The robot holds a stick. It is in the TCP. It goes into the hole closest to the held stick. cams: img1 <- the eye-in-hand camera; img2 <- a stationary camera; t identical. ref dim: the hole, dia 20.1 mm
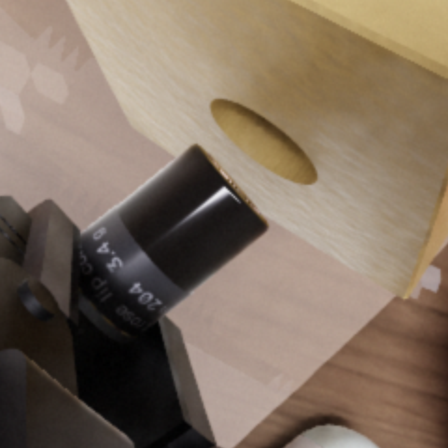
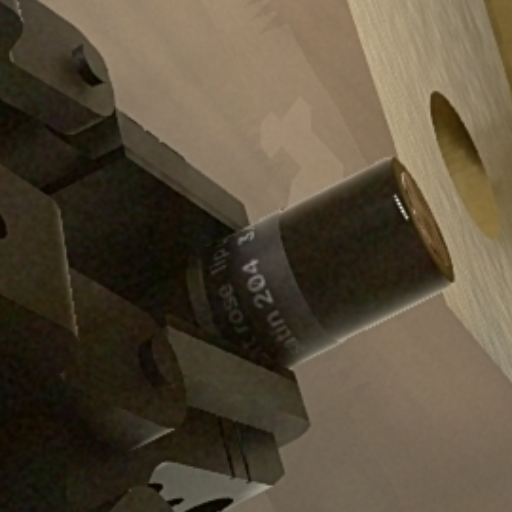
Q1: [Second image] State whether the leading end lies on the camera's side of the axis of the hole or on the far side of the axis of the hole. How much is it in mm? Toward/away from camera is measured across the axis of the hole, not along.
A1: 3.2 mm to the far side
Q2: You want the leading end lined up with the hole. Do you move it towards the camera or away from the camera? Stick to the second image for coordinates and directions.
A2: Towards
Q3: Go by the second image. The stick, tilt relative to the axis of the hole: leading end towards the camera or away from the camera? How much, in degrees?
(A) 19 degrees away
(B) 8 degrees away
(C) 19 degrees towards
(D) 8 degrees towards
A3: C
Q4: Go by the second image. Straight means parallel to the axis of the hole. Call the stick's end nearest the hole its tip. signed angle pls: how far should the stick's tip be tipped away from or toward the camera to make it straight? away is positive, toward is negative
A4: +19°
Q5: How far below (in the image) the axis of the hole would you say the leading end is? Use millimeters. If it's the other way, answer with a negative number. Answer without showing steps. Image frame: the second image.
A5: 4.2
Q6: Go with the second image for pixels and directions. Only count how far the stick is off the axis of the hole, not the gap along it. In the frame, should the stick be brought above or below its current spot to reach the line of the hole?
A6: Above
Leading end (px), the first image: (234, 183)
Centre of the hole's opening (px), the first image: (262, 143)
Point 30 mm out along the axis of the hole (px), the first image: (135, 297)
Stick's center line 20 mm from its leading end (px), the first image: (136, 263)
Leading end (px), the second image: (426, 217)
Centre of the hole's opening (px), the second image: (463, 165)
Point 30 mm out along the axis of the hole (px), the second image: (238, 259)
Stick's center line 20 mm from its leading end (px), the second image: (288, 286)
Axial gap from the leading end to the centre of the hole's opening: 6.3 mm
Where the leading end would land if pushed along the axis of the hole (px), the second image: (471, 198)
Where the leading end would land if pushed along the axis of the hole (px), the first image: (259, 153)
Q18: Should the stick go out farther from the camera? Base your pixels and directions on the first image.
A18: No
